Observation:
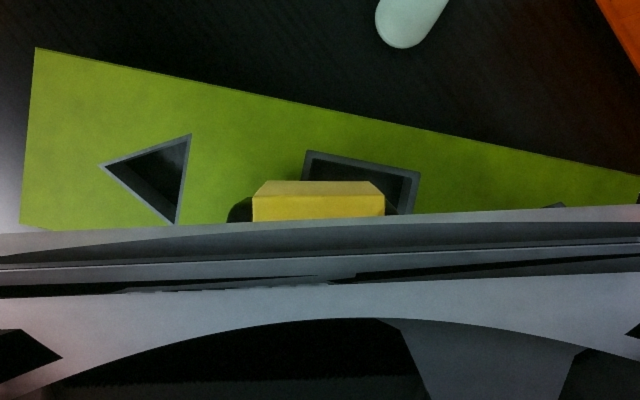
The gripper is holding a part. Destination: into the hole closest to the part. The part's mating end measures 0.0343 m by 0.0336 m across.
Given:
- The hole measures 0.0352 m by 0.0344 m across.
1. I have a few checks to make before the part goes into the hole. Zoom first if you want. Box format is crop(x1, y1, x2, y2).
crop(200, 70, 500, 370)
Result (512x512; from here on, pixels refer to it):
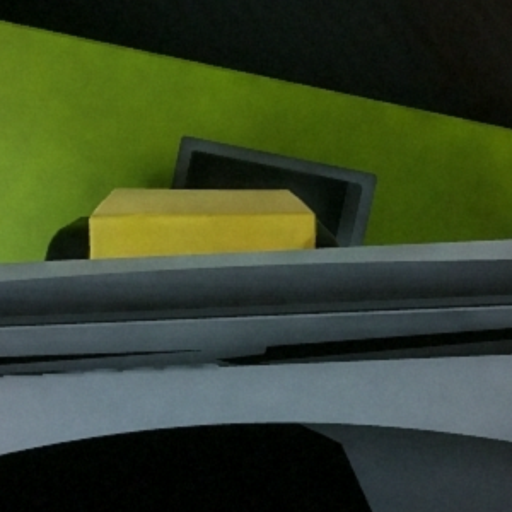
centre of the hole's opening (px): (260, 251)
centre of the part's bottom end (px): (203, 274)
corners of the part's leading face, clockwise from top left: (113, 187), (294, 189), (289, 357), (115, 357)
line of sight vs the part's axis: 13.0°
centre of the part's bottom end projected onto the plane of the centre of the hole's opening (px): (203, 267)
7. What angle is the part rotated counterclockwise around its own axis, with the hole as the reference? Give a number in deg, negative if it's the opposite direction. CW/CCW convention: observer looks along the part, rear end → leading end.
11.3
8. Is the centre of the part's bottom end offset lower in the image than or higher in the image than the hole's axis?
lower
